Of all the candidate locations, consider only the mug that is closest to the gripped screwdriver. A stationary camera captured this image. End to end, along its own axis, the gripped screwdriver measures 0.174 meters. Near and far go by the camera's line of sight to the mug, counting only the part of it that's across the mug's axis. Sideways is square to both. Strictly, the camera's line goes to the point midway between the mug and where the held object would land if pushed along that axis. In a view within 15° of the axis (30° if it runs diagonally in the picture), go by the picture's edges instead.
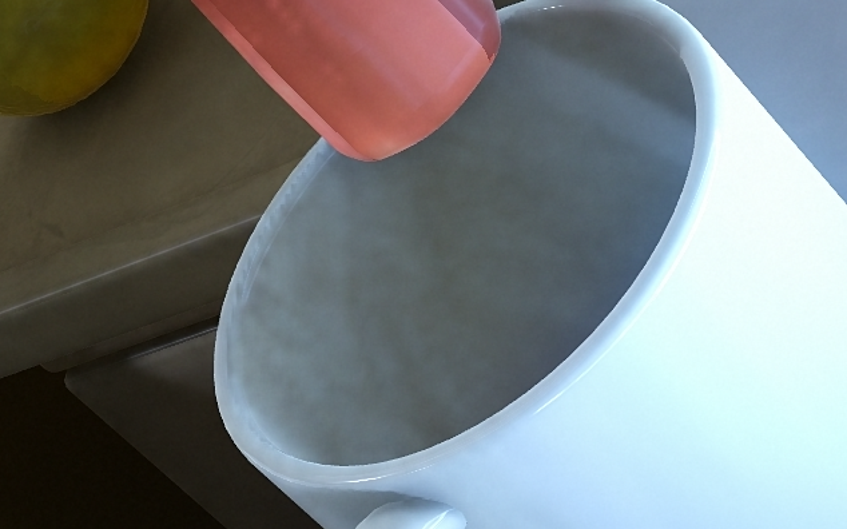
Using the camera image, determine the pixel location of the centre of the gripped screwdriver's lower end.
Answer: (430, 89)
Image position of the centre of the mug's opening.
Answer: (453, 226)
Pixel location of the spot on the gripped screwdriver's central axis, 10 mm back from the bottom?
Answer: (386, 45)
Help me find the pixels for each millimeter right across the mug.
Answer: 6.8
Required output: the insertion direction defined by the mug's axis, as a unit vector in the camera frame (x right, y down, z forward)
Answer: [0.59, 0.58, 0.56]
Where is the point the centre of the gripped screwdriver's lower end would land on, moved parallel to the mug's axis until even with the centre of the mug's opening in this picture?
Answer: (460, 120)
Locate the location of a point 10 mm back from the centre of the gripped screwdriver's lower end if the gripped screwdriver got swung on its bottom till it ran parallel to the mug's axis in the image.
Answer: (391, 47)
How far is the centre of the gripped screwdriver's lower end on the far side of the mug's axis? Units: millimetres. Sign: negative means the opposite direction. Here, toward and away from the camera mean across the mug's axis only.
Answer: 19.4
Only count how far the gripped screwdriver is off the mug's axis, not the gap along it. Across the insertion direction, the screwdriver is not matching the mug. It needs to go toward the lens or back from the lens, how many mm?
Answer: Toward the lens, 19.4 mm.
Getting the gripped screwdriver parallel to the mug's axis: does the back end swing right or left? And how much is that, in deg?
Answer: right, 1°
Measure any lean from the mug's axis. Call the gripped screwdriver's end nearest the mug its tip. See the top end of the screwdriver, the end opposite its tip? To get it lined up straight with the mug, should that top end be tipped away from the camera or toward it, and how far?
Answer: Toward the camera, 11 degrees.
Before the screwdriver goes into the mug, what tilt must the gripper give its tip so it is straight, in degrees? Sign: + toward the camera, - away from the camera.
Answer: -11°
